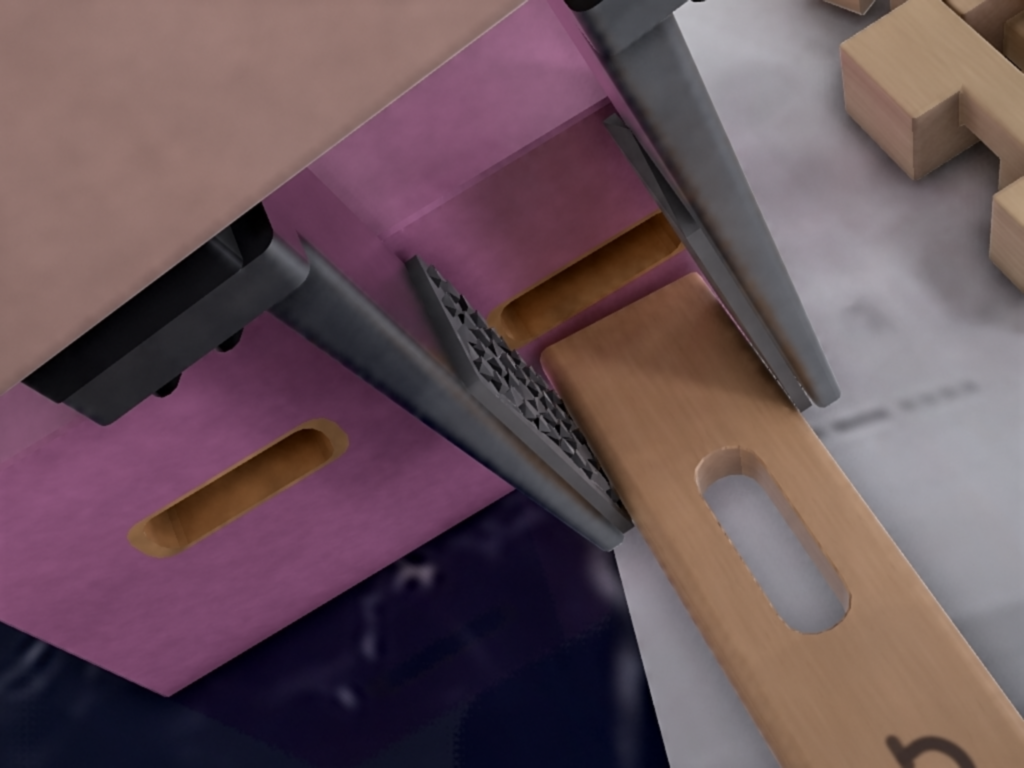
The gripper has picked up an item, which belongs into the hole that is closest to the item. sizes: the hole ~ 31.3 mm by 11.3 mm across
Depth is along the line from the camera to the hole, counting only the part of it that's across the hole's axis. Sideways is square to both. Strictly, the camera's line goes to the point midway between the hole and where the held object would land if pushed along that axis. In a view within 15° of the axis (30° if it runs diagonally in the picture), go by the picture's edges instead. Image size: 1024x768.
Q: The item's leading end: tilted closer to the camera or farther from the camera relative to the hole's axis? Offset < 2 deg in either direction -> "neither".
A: neither

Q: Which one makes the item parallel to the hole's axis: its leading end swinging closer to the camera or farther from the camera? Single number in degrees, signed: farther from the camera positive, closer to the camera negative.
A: -1

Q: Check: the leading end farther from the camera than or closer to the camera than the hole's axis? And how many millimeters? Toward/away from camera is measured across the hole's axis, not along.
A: farther, 12.7 mm

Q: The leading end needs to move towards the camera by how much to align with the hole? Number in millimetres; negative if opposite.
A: 12.7

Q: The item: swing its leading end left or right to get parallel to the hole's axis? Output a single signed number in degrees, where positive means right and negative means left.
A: 0

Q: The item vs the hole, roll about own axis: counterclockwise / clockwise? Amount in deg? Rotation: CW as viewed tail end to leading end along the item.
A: clockwise, 6 deg

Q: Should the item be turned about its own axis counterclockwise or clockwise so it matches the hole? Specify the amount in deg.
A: counterclockwise, 6 deg

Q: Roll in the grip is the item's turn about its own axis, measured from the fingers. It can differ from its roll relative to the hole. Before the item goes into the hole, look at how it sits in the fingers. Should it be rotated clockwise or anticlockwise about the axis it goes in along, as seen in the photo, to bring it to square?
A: It should be rotated anticlockwise.
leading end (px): [622, 323]
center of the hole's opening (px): [592, 277]
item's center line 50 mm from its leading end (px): [789, 576]
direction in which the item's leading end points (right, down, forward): [-0.42, -0.73, 0.54]
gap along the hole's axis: 2.1 mm
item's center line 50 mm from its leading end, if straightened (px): [791, 578]
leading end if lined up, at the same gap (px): [598, 286]
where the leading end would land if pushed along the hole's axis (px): [615, 314]
